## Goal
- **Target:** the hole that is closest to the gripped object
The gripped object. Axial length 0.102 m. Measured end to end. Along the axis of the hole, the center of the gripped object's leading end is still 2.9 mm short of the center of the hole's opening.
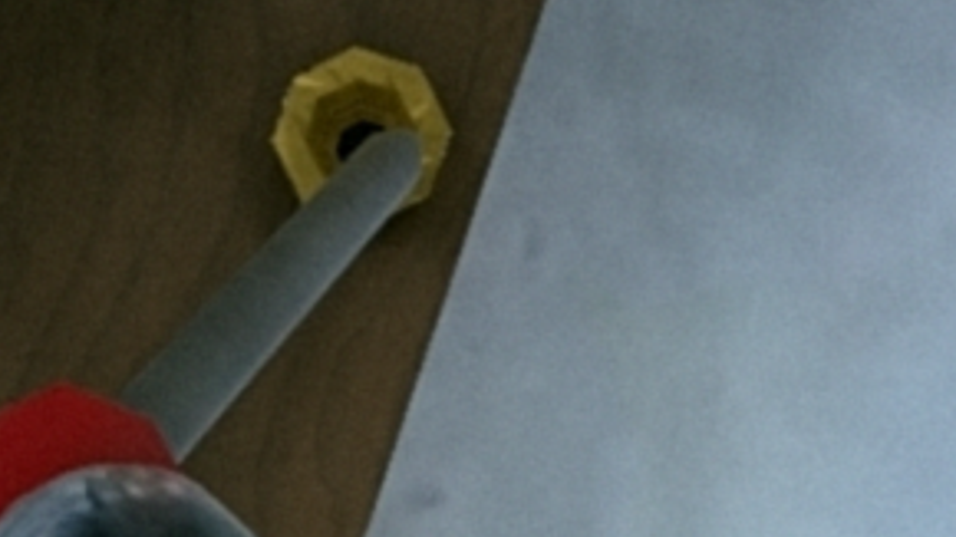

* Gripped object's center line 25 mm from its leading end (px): (329,229)
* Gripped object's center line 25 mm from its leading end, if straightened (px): (416,133)
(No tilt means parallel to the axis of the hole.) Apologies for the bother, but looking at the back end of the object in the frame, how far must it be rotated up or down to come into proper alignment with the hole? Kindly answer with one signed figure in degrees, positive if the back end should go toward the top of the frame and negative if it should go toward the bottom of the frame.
+19°
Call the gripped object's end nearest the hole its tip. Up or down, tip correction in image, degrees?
Down 19°
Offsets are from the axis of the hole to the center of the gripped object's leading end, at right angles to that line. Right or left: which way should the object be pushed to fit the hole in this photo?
It should be pushed to the left.
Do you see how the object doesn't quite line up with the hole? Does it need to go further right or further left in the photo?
It needs to go further left.
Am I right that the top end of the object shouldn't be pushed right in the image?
No
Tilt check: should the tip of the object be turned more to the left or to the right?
left
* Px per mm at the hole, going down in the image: 10.4
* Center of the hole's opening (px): (360,135)
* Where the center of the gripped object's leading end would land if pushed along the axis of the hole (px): (410,140)
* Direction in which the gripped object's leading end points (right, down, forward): [0.37, -0.28, 0.89]
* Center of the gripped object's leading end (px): (411,139)
